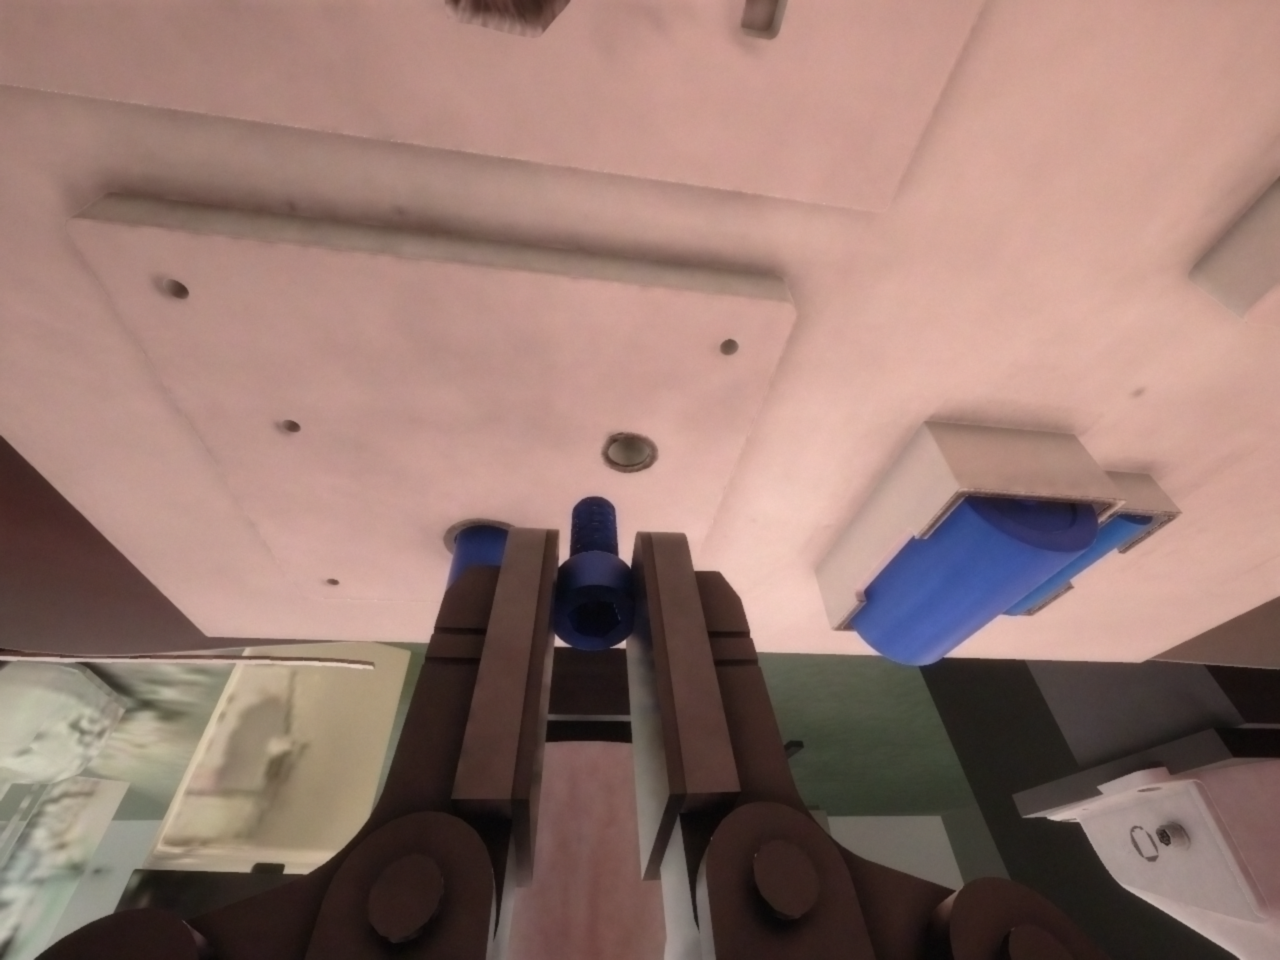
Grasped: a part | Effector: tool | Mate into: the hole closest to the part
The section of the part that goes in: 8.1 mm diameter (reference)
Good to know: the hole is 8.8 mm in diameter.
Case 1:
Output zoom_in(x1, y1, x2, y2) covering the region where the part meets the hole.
zoom_in(400, 350, 810, 760)
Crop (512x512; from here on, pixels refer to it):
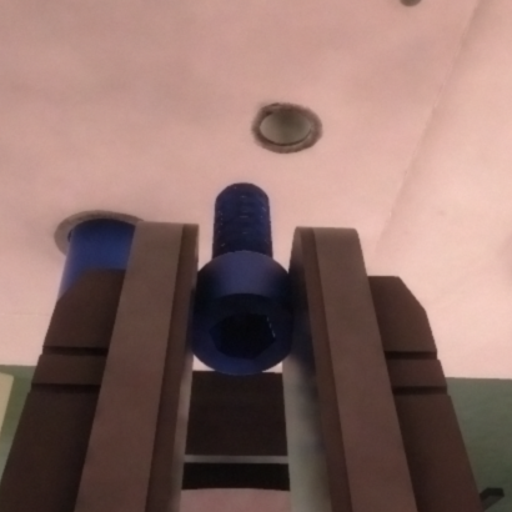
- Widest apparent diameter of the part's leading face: 55 px
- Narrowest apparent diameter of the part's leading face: 46 px
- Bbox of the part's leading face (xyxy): [214, 180, 269, 226]
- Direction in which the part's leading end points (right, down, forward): [-0.08, -0.48, 0.87]
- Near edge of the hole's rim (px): (286, 110)
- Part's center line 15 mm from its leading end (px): (242, 265)
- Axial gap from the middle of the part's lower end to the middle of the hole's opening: 19.0 mm
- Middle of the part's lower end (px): (242, 204)
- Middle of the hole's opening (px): (285, 129)
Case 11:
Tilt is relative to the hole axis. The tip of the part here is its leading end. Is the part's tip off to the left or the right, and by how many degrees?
The left, 2°
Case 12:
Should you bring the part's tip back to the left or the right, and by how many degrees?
The right, 2°
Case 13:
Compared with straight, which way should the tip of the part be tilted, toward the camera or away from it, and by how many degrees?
Toward the camera, 20°
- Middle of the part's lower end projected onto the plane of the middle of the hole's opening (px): (244, 114)
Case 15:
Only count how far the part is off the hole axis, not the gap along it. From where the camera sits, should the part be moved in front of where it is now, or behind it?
behind
